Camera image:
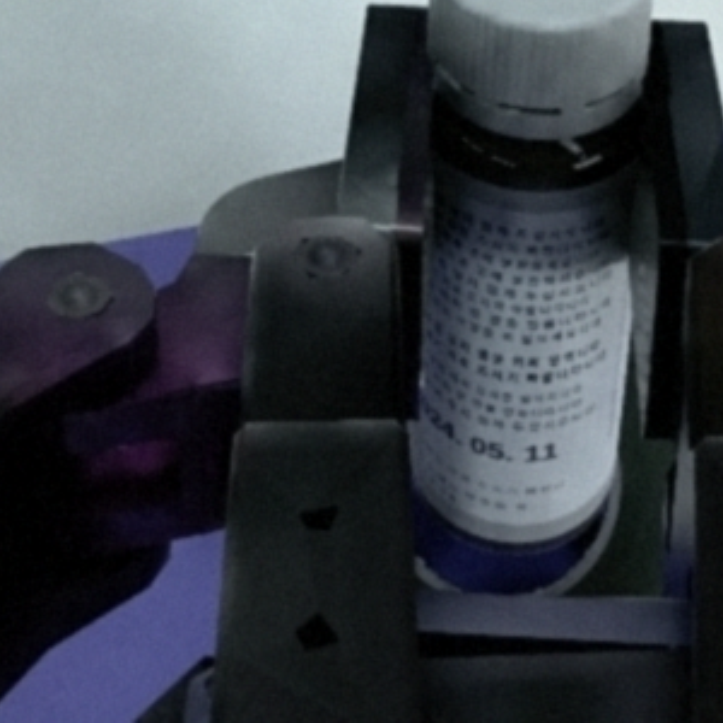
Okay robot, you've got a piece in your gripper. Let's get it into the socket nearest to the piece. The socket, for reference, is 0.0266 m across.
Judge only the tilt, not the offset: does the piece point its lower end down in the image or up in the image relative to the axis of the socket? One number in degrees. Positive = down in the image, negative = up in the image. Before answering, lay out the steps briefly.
Lower end at (511, 470)
50 mm back along its center line: (530, 167)
If it were straight, that would be at (515, 375)
The difference has a component of 221.8 px up in the image
At about 10.16 px/mm, that's 221.8 / 10.16 = 21.8 mm
Its top leans asin(21.8 / 50) = 26° that way, so its lower end points down in the image
=> 26
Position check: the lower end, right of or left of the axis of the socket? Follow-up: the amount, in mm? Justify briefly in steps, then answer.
Lower end at (511, 470), socket at (498, 475)
Gap along the axis ≈ 7.9 mm
Pushed straight in, it lands at (510, 481)
Its miss has a component of 12.3 px right
Scale that way ≈ 8.21 px/mm
Offset = 12.3 / 8.21 = 1.5 mm
=> Right, 1.5 mm
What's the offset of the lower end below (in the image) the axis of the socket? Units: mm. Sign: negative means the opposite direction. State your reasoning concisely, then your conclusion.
Lower end at (511, 470), socket at (498, 475)
Gap along the axis ≈ 7.9 mm
Pushed straight in, it lands at (510, 481)
Its miss has a component of 6.5 px down in the image
Scale that way ≈ 8.66 px/mm
Offset = 6.5 / 8.66 = 0.8 mm
=> 0.8
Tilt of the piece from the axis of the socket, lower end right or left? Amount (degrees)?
Left, 3 degrees
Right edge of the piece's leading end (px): (611, 472)
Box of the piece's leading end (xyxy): [411, 387, 610, 561]
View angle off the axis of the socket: 9 degrees
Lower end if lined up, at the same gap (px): (498, 463)
